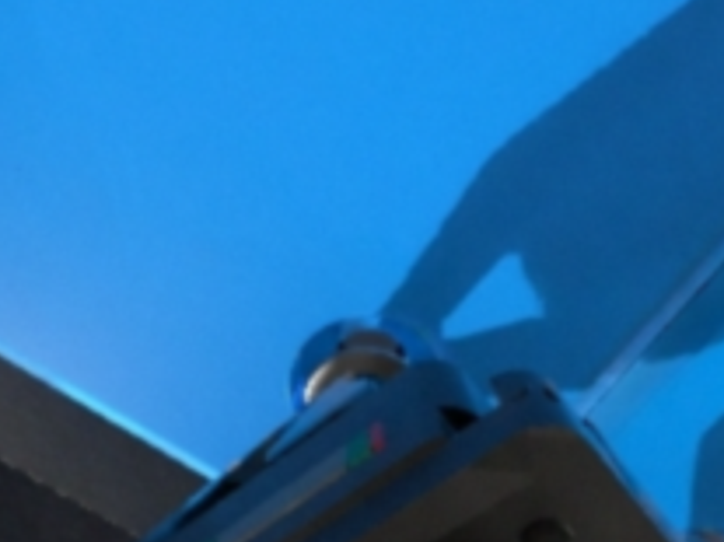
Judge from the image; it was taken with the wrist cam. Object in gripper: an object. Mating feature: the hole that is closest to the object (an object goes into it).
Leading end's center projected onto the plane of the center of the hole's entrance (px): (367, 387)
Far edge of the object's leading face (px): (359, 445)

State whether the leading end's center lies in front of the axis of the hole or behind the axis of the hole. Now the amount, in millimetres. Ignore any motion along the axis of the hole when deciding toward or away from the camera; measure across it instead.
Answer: In front, 0.4 mm

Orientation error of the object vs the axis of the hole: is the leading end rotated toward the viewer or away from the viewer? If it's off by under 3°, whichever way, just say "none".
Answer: Toward
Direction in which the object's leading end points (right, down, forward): [0.09, -0.50, 0.86]
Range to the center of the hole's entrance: 19.5 cm
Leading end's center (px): (365, 397)
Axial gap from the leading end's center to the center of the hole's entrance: 5.9 mm
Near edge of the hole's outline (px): (376, 317)
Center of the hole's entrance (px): (366, 389)
